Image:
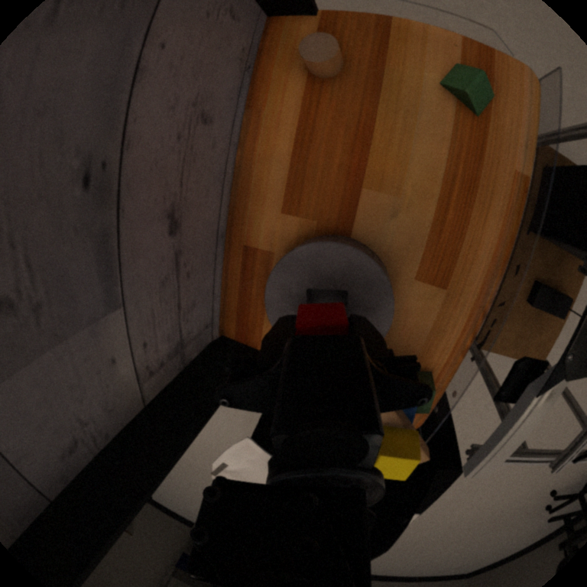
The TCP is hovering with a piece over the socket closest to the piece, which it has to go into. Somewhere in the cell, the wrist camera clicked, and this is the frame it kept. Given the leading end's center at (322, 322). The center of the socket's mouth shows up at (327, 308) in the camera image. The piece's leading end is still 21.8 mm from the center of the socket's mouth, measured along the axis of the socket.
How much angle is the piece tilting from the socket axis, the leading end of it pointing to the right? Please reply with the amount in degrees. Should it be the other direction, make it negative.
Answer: -11
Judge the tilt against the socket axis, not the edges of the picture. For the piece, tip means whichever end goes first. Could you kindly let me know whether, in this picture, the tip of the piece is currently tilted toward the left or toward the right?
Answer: The tip is tilted toward the left.
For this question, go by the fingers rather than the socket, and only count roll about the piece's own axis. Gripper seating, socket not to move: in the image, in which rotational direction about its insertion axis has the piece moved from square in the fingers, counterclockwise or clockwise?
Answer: Counterclockwise
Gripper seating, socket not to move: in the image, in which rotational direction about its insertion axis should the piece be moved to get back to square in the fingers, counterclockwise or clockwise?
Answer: Clockwise
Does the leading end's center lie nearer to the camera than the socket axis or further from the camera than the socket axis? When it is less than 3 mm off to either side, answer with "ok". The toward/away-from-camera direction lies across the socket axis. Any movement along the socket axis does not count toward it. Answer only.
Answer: ok
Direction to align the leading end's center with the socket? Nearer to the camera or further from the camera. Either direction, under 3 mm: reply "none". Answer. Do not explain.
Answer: none
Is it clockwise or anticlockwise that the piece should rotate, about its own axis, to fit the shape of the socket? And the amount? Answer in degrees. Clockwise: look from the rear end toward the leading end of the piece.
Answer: clockwise, 2°
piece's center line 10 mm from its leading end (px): (322, 329)
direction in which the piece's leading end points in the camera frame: [0.09, -0.40, 0.91]
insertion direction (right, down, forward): [0.27, -0.36, 0.89]
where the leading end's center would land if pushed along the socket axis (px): (327, 308)
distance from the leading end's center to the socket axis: 0.4 mm
